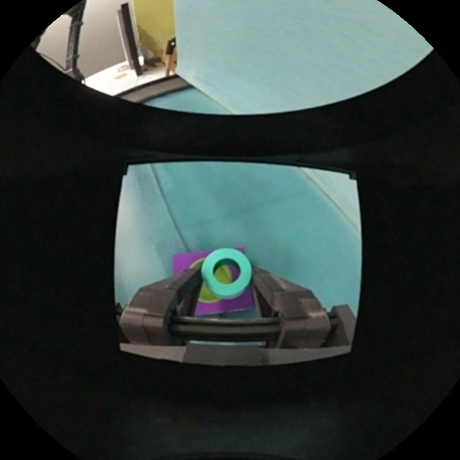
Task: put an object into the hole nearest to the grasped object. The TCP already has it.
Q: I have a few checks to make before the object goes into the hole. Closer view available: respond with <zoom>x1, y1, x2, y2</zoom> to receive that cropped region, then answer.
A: <zoom>180, 210, 300, 330</zoom>
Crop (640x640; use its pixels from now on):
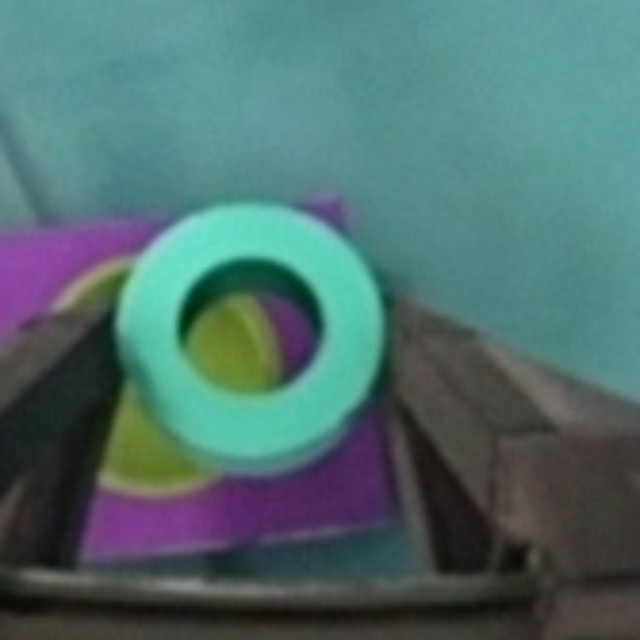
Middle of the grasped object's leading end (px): (251, 357)
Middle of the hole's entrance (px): (154, 371)
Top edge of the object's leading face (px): (252, 246)
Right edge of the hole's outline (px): (265, 372)
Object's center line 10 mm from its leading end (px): (251, 341)
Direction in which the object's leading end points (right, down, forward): [-0.01, 0.50, 0.86]
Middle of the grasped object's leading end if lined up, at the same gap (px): (142, 348)
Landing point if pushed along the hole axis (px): (252, 379)
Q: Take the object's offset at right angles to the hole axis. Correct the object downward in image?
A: No
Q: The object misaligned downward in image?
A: Yes
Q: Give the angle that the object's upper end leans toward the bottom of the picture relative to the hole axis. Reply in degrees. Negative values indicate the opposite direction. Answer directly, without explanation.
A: -4
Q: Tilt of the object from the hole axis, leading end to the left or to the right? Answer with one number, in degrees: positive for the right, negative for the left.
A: 0
